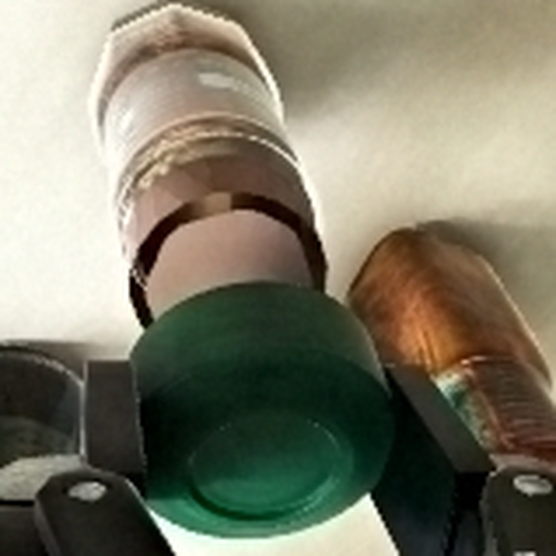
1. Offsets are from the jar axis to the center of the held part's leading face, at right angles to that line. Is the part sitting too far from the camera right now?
Yes
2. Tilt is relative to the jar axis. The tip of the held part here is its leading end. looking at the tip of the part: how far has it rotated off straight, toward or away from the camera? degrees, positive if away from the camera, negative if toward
-8°
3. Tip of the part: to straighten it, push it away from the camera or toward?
Away
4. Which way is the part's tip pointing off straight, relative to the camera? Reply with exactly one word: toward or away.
toward
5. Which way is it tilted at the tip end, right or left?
right
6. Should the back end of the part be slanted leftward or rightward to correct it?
It should be slanted rightward.
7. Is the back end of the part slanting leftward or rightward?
It slants leftward.
